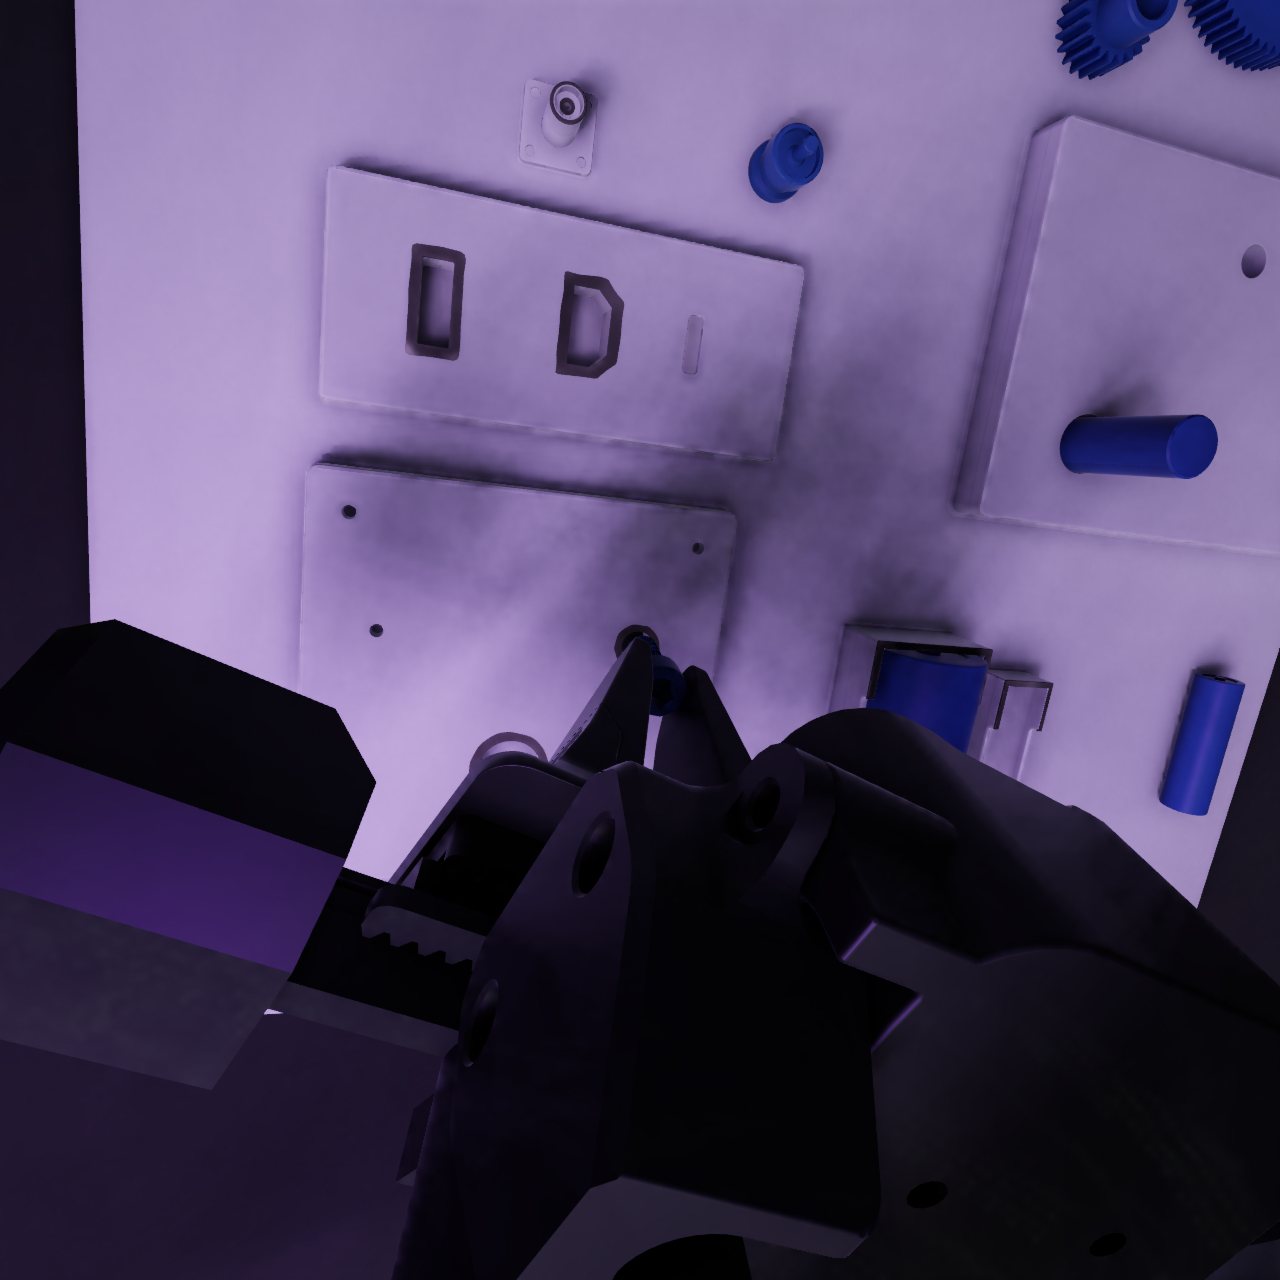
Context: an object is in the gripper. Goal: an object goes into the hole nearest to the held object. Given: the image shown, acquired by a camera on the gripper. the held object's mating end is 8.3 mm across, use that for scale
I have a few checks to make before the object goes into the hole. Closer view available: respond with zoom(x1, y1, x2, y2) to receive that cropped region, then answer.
zoom(600, 590, 710, 700)
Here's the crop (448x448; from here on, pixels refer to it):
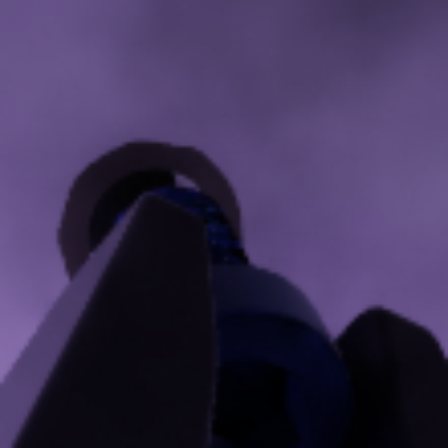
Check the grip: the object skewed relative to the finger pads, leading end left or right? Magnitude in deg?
2° right
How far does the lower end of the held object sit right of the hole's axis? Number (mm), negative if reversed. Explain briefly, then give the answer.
Leading end at (168, 241), hole at (150, 231)
Gap along the axis ≈ 10.0 mm
Pushed straight in, it lands at (132, 204)
Its miss has a component of 18.5 px left
Scale that way ≈ 14.29 px/mm
Offset = 18.5 / 14.29 = 1.3 mm
=> -1.3
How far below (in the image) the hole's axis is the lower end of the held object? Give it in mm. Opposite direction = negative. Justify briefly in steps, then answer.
Leading end at (168, 241), hole at (150, 231)
Gap along the axis ≈ 10.0 mm
Pushed straight in, it lands at (132, 204)
Its miss has a component of 28.6 px up in the image
Scale that way ≈ 14.2 px/mm
Offset = 28.6 / 14.2 = 2.0 mm
=> -2.0
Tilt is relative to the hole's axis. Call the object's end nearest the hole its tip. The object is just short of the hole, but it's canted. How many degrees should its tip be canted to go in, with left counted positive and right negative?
+7°
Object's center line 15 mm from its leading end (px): (202, 325)
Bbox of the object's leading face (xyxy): [106, 182, 231, 300]
